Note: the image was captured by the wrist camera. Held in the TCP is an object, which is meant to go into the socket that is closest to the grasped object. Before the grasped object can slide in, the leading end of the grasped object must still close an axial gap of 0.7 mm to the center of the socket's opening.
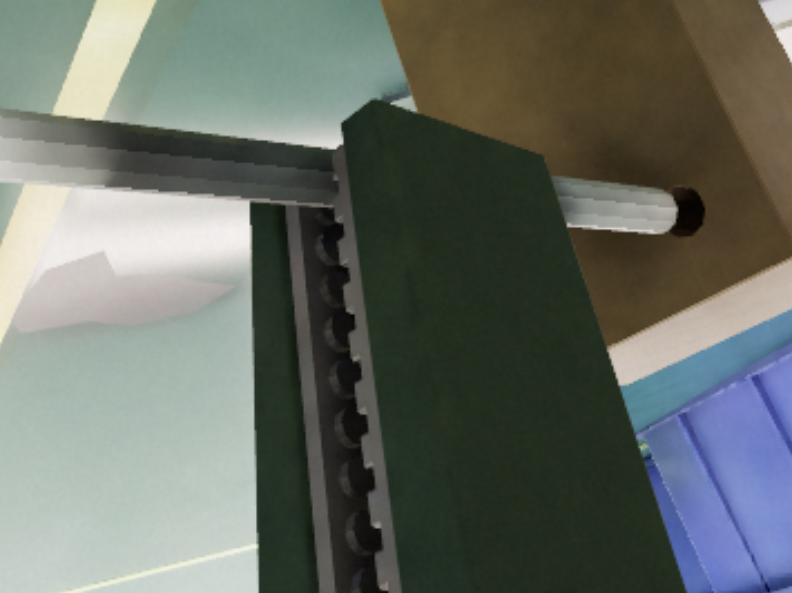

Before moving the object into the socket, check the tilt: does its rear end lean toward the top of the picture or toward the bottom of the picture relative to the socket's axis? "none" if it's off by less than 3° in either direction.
none
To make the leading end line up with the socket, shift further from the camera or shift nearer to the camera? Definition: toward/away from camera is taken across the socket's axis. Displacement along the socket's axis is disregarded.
Nearer
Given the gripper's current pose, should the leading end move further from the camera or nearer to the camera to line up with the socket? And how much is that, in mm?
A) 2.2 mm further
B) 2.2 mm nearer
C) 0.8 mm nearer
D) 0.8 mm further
B
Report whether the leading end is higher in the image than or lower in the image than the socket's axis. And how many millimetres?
Lower, 0.2 mm
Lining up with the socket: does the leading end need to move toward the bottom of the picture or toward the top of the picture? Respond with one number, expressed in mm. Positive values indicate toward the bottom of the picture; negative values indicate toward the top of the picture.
-0.2
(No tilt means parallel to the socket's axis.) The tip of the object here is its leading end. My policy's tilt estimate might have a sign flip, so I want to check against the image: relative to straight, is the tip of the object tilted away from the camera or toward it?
The tip is tilted toward the camera.
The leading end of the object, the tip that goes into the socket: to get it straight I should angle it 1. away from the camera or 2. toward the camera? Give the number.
1
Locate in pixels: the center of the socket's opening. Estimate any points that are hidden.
(681, 211)
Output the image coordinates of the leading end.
(663, 211)
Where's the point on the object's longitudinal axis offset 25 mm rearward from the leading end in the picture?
(535, 198)
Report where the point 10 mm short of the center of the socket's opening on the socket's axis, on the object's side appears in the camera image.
(637, 207)
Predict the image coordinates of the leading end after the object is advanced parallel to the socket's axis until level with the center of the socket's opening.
(666, 211)
